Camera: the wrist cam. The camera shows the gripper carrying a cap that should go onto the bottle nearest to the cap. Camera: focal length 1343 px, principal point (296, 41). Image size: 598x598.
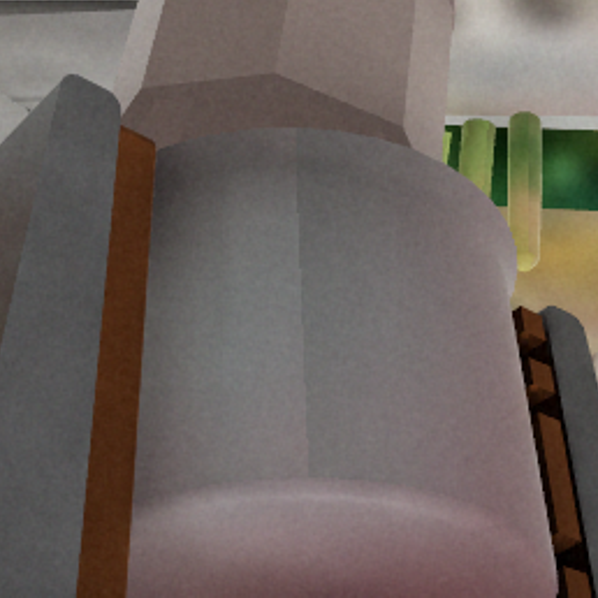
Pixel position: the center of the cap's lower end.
(280, 286)

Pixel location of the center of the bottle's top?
(264, 183)

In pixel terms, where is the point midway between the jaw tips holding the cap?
(280, 276)

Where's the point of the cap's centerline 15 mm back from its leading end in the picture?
(285, 498)

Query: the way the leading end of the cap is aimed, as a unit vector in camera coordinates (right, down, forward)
[-0.03, -0.70, 0.72]

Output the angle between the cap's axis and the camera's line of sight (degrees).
55

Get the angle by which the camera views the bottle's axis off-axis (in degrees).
56

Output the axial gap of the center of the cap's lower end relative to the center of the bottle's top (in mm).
8

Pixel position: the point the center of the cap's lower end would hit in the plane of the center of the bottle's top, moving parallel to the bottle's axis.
(296, 186)

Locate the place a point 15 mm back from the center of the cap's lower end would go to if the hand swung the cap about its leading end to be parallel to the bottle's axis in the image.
(244, 505)

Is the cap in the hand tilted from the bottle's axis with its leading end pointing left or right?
Left

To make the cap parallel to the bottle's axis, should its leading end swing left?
No

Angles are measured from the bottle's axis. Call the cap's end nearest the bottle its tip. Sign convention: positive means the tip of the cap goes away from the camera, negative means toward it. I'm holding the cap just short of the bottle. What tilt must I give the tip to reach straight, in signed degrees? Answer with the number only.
-6

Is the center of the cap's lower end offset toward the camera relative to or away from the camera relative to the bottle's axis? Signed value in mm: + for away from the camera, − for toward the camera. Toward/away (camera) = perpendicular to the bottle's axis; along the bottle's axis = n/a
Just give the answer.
0

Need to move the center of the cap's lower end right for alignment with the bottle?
No

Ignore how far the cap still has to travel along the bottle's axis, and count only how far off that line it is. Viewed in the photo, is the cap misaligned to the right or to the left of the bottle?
Right
